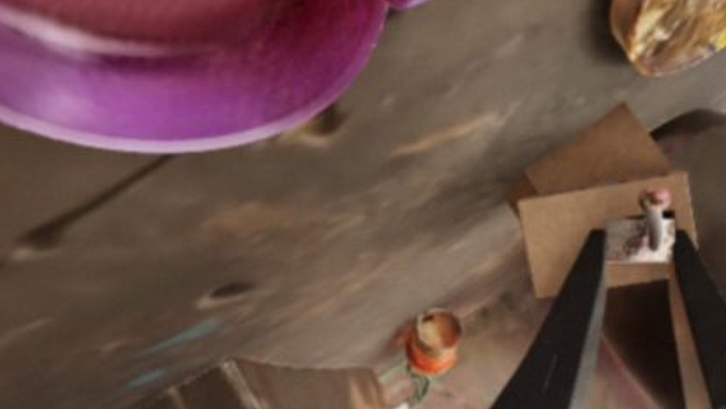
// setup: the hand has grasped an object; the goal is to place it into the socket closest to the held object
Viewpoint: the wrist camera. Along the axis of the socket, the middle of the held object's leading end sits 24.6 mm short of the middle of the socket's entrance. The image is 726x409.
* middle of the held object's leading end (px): (638, 242)
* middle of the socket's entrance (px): (648, 232)
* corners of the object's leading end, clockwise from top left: (605, 223), (670, 223), (670, 262), (605, 262)
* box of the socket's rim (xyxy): [616, 209, 680, 255]
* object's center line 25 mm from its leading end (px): (644, 234)
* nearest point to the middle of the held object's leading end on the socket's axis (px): (649, 243)
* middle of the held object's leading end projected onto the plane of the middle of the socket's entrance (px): (637, 231)
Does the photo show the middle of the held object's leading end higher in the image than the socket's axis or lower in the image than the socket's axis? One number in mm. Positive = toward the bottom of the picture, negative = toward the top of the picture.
0
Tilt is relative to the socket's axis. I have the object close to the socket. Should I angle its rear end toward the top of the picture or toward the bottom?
Bottom
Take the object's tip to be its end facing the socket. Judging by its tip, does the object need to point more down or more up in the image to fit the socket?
up
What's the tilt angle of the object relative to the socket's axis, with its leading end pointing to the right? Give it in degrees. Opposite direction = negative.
-3
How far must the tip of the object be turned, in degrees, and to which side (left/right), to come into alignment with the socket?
3 degrees, right
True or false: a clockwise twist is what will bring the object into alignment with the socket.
False
